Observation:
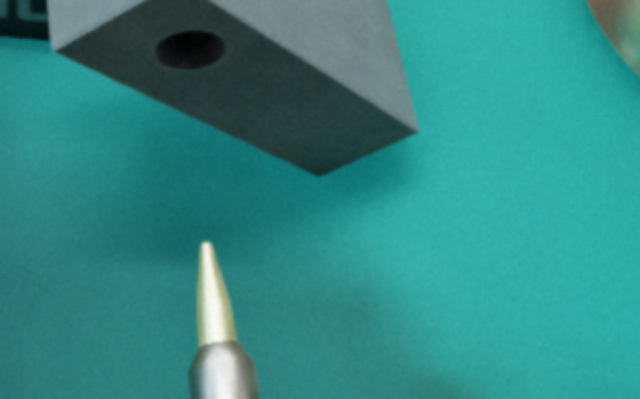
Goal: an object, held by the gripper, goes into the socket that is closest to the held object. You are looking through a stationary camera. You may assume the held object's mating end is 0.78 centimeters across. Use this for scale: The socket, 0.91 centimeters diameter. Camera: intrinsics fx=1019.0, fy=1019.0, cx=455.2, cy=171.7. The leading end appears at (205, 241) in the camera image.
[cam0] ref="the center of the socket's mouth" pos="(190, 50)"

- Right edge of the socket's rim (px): (225, 46)
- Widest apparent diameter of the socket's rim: 71 px
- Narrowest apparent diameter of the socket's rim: 38 px
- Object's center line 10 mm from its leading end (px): (215, 317)
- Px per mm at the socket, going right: 7.8
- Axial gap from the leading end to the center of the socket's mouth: 26.4 mm
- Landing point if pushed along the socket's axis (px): (179, 60)
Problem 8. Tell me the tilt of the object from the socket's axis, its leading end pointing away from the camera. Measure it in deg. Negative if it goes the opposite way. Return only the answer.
+1
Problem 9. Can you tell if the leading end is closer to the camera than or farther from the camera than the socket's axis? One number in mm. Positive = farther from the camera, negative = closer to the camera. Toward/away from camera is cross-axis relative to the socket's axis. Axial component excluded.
+2.1
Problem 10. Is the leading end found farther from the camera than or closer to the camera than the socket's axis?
Farther
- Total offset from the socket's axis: 2.6 mm
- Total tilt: 1 degree
